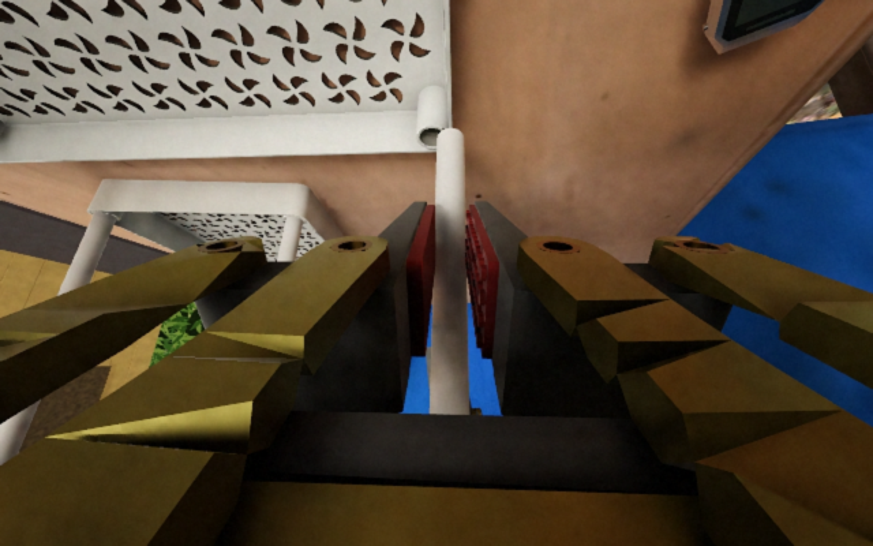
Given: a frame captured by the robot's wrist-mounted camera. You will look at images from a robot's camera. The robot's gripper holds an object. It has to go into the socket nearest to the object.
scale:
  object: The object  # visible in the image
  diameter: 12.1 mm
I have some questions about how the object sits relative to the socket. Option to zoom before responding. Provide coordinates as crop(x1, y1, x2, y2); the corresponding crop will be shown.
crop(340, 70, 520, 250)
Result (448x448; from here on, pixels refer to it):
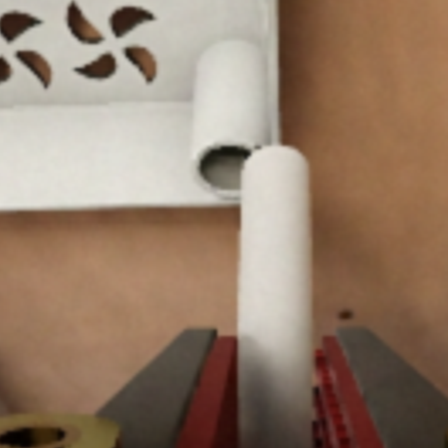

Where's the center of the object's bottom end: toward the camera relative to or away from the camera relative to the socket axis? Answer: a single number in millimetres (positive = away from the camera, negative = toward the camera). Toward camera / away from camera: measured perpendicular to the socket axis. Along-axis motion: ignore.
-9.4

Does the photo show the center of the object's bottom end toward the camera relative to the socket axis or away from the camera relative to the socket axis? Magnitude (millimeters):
9.4 mm toward

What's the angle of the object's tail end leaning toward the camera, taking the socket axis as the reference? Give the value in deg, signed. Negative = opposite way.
5

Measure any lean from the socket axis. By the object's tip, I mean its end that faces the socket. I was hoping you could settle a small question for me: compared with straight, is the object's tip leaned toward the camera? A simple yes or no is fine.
No

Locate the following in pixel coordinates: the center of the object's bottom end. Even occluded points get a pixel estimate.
(275, 172)

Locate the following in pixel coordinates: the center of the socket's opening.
(231, 171)

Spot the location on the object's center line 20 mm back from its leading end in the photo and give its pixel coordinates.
(275, 259)

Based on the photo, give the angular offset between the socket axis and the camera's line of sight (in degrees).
48

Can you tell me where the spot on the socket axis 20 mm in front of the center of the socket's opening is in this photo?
(228, 257)

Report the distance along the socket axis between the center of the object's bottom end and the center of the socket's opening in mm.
8.5 mm

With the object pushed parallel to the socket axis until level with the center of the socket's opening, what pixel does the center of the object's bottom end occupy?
(276, 134)

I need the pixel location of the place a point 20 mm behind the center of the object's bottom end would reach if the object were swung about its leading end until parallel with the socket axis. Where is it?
(274, 266)
